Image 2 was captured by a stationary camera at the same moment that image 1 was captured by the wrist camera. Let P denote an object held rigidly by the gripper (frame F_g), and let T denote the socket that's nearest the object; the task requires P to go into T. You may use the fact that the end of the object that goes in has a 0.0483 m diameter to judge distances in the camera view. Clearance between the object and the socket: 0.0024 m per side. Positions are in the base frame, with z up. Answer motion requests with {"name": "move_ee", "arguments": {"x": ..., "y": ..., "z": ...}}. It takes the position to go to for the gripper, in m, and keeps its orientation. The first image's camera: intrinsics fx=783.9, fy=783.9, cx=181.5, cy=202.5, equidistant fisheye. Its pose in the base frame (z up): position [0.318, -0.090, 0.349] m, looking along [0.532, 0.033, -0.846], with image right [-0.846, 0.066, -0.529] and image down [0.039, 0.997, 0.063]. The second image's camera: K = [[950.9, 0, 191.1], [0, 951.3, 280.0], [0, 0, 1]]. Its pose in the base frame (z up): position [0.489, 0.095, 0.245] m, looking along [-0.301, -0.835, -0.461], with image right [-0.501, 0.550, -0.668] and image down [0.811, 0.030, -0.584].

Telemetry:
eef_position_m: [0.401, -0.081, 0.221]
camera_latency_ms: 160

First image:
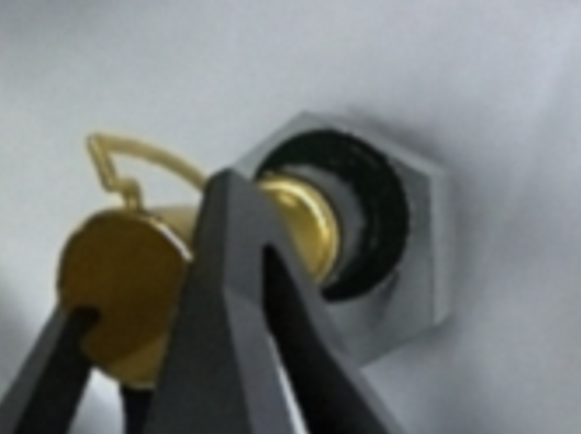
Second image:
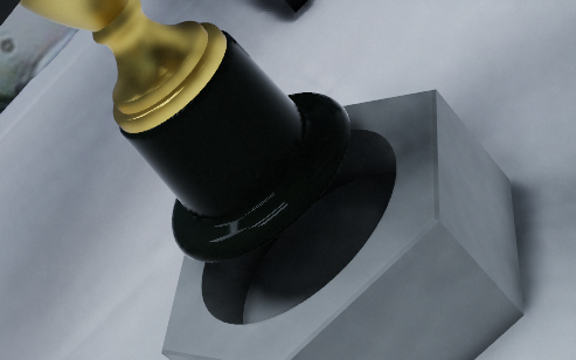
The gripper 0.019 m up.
{"name": "move_ee", "arguments": {"x": 0.401, "y": -0.081, "z": 0.240}}
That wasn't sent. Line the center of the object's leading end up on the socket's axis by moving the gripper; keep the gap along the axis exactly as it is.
{"name": "move_ee", "arguments": {"x": 0.409, "y": -0.070, "z": 0.221}}
